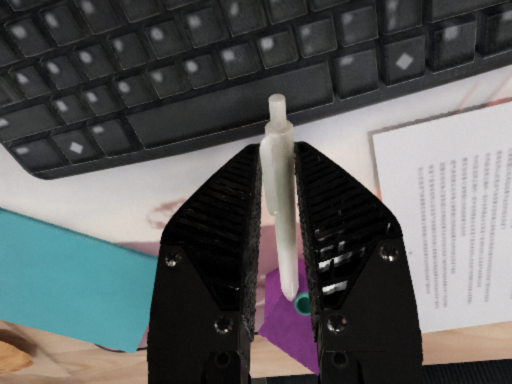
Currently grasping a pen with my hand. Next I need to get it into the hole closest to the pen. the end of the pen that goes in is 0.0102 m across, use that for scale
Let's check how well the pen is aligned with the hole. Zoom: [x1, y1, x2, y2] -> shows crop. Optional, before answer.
[240, 250, 340, 350]
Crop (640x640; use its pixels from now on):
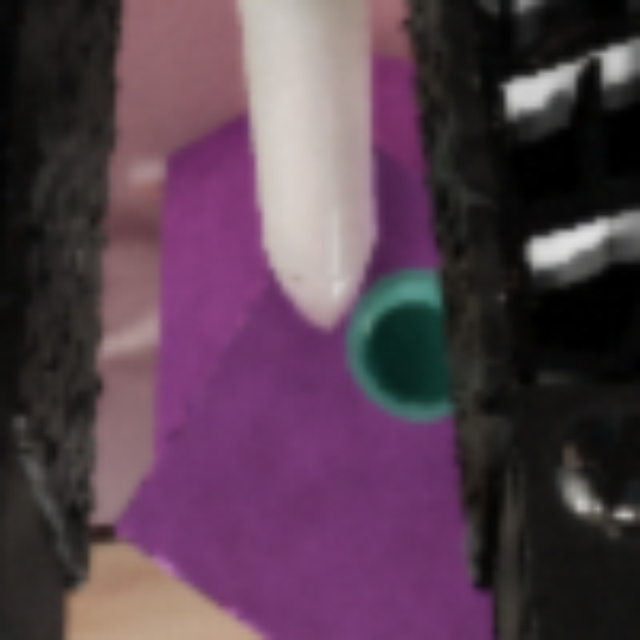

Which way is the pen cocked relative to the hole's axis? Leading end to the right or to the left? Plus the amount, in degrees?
0°

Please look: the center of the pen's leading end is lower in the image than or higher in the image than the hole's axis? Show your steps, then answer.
Leading end at (324, 322), hole at (419, 344)
Gap along the axis ≈ 5.4 mm
Pushed straight in, it lands at (326, 326)
Its miss has a component of 18.1 px toward the top of the picture
Scale that way ≈ 10.6 px/mm
Offset = 18.1 / 10.6 = 1.7 mm
So: higher

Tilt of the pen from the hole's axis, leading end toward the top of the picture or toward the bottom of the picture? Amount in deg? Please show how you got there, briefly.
Leading end at (324, 322)
50 mm back along its center line: (303, 37)
If it were straight, that would be at (310, 274)
The difference has a component of 243.4 px toward the top of the picture
At about 12.85 px/mm, that's 243.4 / 12.85 = 18.9 mm
Its rear end leans asin(18.9 / 50) = 22° that way, so its leading end points toward the bottom of the picture
So: 22° down
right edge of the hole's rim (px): (480, 343)
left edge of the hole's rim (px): (359, 344)
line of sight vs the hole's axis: 4°
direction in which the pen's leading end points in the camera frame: [0.10, 0.68, 0.73]
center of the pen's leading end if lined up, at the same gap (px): (420, 340)
